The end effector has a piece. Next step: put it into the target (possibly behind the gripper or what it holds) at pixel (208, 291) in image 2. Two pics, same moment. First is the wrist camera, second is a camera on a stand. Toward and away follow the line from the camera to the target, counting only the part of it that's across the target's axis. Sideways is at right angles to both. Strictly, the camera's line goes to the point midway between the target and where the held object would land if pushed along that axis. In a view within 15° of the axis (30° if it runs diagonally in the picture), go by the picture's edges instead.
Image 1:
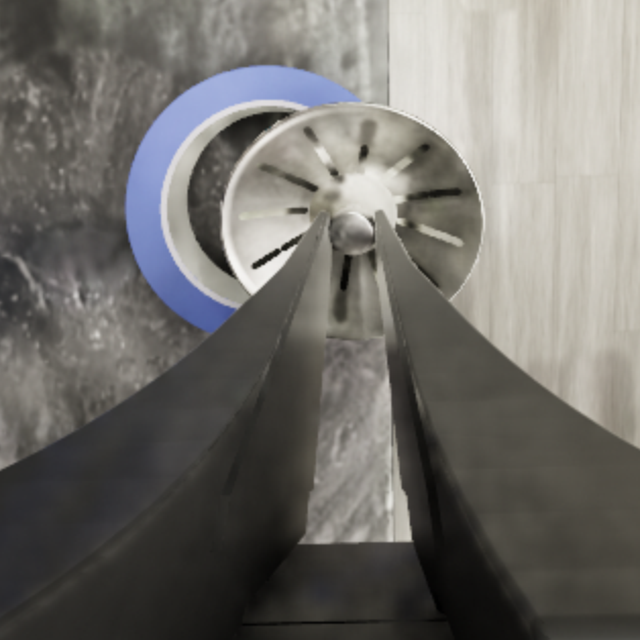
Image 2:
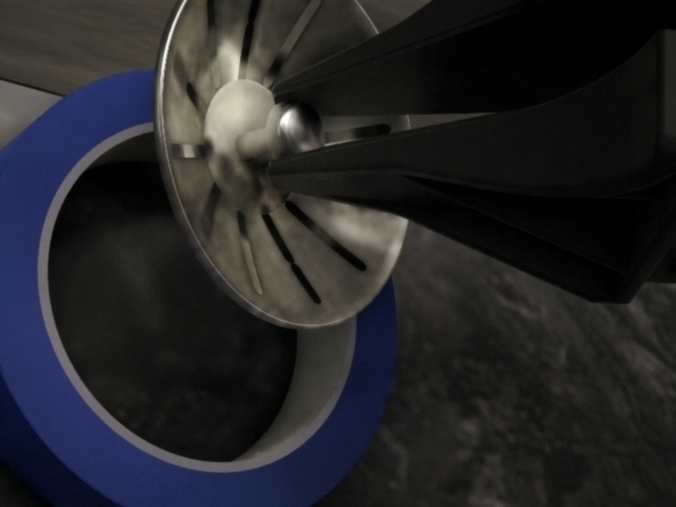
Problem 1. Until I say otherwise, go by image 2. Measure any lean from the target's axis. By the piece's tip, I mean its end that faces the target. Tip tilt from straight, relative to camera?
10.2° toward the camera.
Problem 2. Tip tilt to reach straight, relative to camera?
10.2° away from the camera.
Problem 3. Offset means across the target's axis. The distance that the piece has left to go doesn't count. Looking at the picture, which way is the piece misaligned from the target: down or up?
Up
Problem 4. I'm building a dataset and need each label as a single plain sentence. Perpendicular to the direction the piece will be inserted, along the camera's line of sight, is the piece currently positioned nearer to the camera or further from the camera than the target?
It is positioned further from the camera.
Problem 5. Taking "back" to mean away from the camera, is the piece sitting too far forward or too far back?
too far back
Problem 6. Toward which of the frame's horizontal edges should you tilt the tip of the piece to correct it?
Toward the bottom edge
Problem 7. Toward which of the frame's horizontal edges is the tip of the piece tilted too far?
Toward the top edge
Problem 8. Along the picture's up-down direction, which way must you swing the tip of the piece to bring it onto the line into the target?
Downward
